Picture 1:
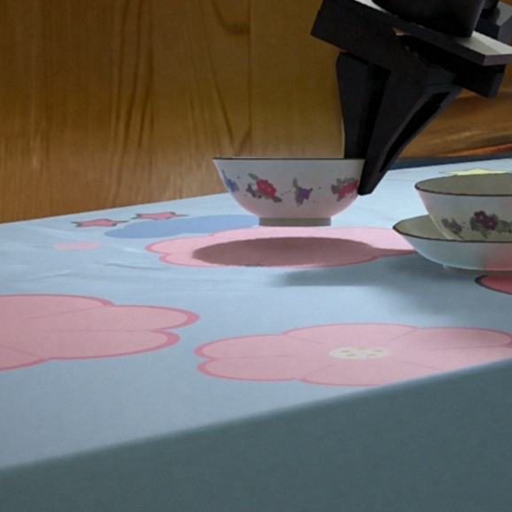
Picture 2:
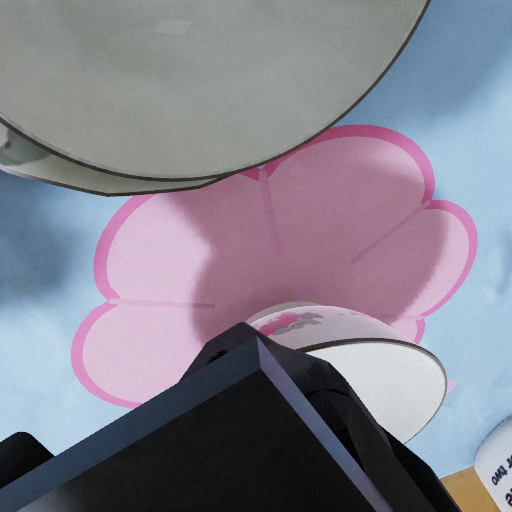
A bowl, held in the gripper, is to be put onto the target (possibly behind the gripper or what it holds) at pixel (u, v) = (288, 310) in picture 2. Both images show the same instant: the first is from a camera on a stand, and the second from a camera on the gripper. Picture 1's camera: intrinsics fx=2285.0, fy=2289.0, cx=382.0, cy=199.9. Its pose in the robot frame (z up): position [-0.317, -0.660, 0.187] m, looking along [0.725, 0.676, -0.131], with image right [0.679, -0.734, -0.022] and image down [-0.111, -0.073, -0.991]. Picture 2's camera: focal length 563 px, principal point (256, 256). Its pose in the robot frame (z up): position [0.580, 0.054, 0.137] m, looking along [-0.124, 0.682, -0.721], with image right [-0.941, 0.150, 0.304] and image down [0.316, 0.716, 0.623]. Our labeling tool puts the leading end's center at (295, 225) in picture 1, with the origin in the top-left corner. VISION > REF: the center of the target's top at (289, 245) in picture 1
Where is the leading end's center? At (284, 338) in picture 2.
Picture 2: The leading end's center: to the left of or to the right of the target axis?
left
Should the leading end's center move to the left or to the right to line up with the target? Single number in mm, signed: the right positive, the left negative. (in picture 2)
6
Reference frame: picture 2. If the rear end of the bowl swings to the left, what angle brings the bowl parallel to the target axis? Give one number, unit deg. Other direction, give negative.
-6
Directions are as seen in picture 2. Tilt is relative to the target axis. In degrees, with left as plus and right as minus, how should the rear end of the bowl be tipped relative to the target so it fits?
-6°
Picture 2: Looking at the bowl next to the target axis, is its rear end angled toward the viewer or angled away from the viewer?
away
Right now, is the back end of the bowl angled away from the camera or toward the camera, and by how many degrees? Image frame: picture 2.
Away from the camera, 2 degrees
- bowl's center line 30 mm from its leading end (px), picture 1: (295, 170)
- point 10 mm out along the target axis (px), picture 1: (289, 227)
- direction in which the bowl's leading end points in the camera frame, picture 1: [0.00, 1.00, 0.03]
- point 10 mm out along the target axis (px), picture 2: (298, 329)
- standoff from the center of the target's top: 10 mm
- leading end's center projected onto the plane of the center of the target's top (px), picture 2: (274, 318)
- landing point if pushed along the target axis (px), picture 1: (295, 244)
